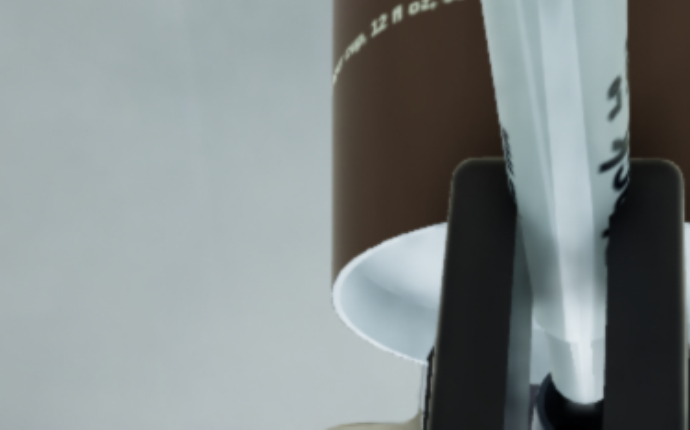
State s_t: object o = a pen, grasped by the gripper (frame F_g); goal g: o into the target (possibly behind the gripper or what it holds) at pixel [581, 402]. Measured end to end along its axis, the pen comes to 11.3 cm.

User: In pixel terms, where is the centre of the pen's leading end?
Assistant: [585, 369]
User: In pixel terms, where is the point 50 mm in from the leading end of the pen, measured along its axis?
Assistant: [571, 202]
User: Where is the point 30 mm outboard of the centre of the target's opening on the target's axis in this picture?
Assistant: [599, 324]
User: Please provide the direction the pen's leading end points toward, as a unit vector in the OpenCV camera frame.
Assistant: [0.06, 0.52, 0.85]
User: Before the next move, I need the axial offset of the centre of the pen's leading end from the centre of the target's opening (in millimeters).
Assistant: 8.9 mm
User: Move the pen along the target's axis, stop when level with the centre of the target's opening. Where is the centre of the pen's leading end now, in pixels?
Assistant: [580, 390]
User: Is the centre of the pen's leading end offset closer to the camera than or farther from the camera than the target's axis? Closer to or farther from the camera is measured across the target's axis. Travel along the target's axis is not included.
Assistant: farther
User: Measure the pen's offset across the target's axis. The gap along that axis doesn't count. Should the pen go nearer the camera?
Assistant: Yes
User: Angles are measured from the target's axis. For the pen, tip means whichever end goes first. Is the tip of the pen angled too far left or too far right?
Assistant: Too far right
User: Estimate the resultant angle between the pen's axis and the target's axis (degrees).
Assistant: 6°
